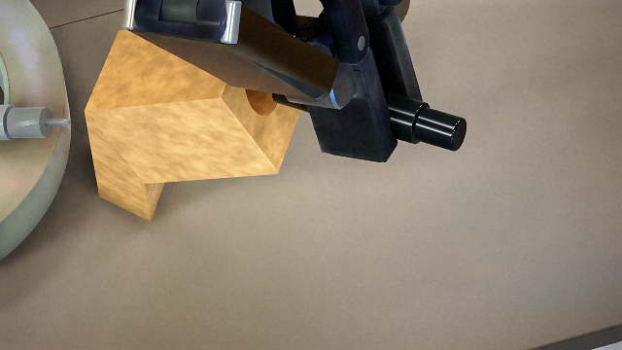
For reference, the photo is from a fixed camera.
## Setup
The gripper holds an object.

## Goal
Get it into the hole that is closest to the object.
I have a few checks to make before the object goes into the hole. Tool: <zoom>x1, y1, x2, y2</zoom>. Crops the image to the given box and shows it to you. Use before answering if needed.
<zoom>200, 0, 460, 260</zoom>
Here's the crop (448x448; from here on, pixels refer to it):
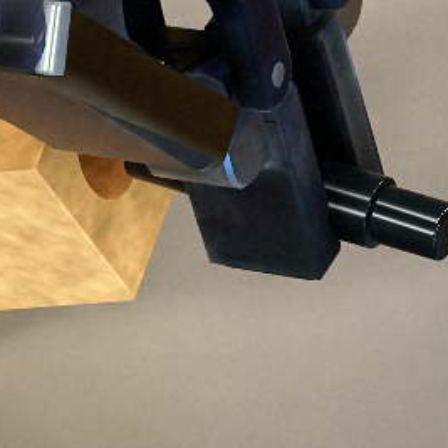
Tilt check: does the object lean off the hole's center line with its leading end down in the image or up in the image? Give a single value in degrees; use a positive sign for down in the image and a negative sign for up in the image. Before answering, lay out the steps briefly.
Leading end at [140, 142]
50 mm back along its center line: [412, 222]
If it were straight, that would be at [404, 117]
The difference has a component of 105.9 px down in the image
At about 6.29 px/mm, that's 105.9 / 6.29 = 16.8 mm
Its rear end leans asin(16.8 / 50) = 20° that way, so its leading end points up in the image
Answer: -20
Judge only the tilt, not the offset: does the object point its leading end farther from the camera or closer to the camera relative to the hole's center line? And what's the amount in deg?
6° closer
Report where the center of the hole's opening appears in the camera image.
[107, 146]
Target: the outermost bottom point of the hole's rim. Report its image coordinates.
[112, 200]
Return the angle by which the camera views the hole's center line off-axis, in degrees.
57
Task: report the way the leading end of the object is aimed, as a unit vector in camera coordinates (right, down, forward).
[-0.88, -0.27, 0.40]
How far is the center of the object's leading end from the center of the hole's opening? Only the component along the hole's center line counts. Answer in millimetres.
6.5 mm
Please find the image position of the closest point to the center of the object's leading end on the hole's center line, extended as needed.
[140, 143]
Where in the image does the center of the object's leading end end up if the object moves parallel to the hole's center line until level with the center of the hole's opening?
[107, 146]
